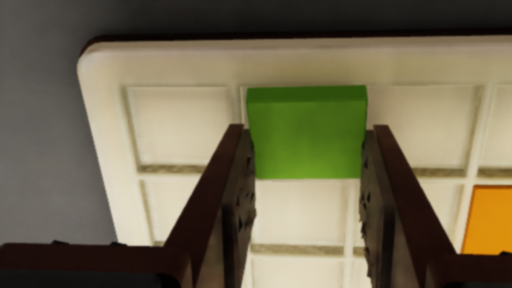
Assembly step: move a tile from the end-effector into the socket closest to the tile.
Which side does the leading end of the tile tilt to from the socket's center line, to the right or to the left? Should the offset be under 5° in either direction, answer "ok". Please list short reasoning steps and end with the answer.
Leading end at (307, 128)
10 mm back along its center line: (307, 160)
If it were straight, that would be at (306, 153)
The difference has a component of 1.7 px to the right
At about 4.54 px/mm, that's 1.7 / 4.54 = 0.4 mm
Its back end leans asin(0.4 / 10) = 2° that way, so its leading end points to the left
Answer: ok
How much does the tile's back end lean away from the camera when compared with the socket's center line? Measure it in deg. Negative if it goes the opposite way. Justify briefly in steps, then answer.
If it were straight, the tile would be seen about 33° from end-on
It's seen about 45° from end-on
Its back end leans 45 - 33 = 12° further from the camera, so its leading end points nearer to the camera
Answer: 12
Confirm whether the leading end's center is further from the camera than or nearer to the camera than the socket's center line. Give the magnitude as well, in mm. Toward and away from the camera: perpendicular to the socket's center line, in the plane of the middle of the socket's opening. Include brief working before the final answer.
Leading end at (307, 128), socket at (296, 132)
Gap along the axis ≈ 5.1 mm
Pushed straight in, it lands at (308, 117)
Its miss has a component of 16.2 px nearer to the camera
Scale that way ≈ 3.46 px/mm
Offset = 16.2 / 3.46 = 4.7 mm
Answer: 4.7 mm nearer
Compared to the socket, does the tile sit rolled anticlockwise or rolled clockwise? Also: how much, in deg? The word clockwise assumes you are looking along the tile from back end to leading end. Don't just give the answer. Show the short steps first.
Across its leading end, its midline runs from (252, 129) to (364, 127)
Matched to the socket, that would run from (251, 128) to (364, 129)
So it's rolled about 2° anticlockwise
Answer: 2° anticlockwise
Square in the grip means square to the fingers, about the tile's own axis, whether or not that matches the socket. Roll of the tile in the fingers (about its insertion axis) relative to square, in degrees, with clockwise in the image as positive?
-2°
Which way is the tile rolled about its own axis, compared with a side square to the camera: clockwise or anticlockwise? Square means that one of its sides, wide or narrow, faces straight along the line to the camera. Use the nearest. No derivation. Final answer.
anticlockwise
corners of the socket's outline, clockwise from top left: (239, 84), (354, 85), (349, 177), (244, 174)
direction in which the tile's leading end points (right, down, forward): [0.06, -0.72, 0.69]
